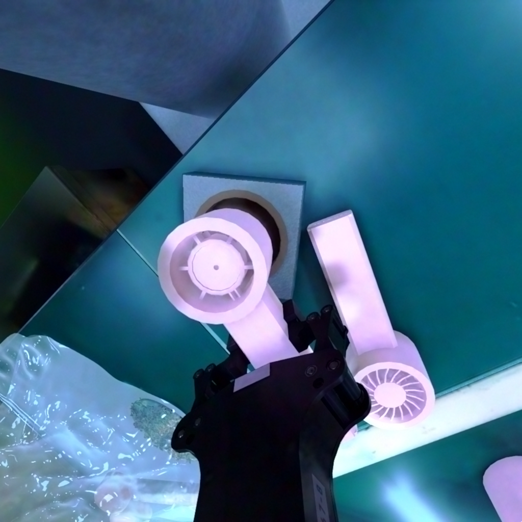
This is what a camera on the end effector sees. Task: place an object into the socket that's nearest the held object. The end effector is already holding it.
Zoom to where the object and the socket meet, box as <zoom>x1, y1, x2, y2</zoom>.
<zoom>180, 170, 360, 350</zoom>
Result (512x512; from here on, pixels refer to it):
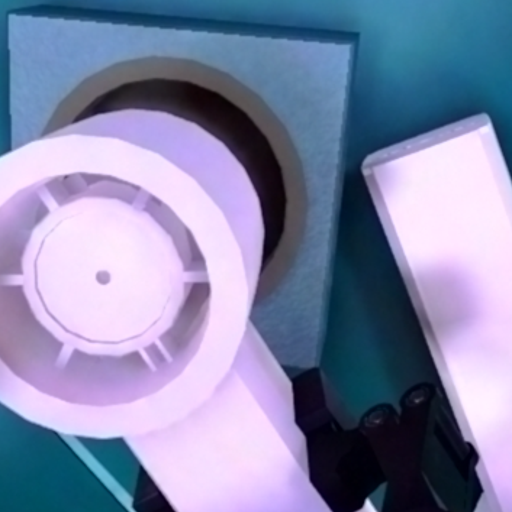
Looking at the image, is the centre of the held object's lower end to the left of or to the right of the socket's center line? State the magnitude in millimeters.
right, 0.6 mm
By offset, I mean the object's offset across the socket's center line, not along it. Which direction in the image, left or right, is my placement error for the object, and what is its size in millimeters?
Right, 0.6 mm
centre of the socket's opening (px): (166, 200)
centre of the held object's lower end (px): (140, 233)
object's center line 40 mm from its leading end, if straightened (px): (82, 294)
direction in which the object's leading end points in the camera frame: [0.11, -0.27, 0.96]
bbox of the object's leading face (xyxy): [21, 109, 264, 349]
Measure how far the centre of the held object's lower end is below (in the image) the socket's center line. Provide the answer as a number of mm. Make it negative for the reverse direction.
1.1
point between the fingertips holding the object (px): (247, 447)
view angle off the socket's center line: 22°
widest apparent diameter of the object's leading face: 249 px
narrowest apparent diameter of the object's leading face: 234 px
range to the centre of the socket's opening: 24.0 cm
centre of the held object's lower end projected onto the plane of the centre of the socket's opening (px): (168, 203)
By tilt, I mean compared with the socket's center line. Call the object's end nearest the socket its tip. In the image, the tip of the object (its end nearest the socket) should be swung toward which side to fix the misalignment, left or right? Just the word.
right
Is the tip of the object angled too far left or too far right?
Too far left
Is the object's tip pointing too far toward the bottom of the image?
Yes
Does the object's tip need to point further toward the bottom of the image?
No
